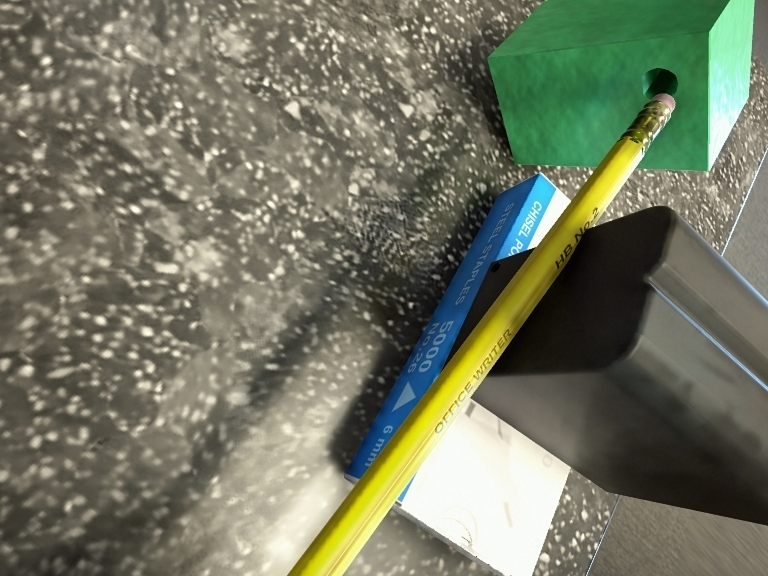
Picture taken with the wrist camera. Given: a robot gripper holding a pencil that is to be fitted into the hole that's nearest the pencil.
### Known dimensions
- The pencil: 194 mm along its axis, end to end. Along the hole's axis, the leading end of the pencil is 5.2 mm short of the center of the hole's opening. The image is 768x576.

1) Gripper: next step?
Tilt the pencil's rear end 2 degrees right and 6 degrees toward the camera, pivoting on its leading end. Shift the pencil 3.8 mm left. Then push it straight in.
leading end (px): (664, 102)
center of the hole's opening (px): (658, 85)
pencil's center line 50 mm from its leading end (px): (571, 227)
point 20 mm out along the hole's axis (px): (630, 125)
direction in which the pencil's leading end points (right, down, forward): [0.62, -0.71, 0.33]
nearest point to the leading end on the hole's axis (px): (651, 94)
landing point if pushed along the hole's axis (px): (670, 92)
